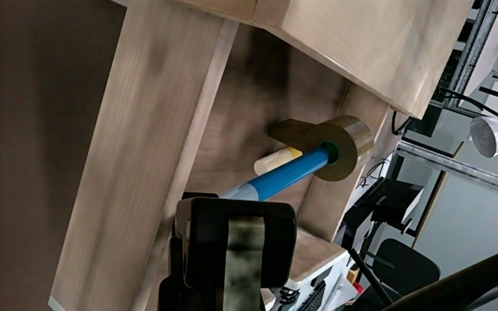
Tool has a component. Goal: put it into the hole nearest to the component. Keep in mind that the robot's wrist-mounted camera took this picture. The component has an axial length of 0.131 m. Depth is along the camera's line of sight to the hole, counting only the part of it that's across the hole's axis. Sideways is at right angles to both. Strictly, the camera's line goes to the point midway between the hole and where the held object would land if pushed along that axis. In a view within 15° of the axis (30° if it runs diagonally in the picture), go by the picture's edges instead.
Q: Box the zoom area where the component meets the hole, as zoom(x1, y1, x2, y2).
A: zoom(280, 120, 380, 220)
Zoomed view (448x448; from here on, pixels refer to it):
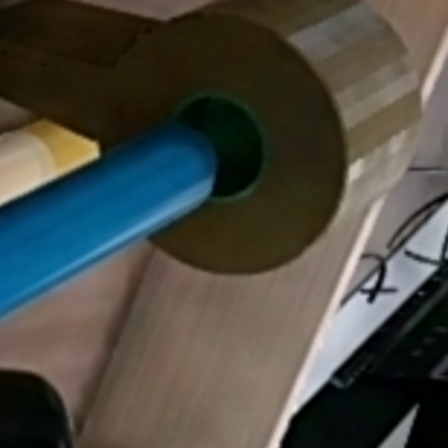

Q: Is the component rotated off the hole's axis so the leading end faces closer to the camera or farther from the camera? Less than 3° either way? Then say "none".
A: none

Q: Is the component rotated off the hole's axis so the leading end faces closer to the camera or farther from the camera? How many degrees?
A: 1° closer

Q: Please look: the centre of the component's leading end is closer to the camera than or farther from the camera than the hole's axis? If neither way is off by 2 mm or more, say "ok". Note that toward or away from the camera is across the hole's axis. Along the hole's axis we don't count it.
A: farther

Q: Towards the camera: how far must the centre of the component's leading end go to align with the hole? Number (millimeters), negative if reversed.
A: +4.7
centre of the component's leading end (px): [185, 161]
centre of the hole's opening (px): [215, 147]
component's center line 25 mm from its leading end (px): [111, 199]
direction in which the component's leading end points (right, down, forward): [0.61, -0.25, 0.75]
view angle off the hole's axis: 29°
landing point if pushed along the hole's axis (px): [193, 156]
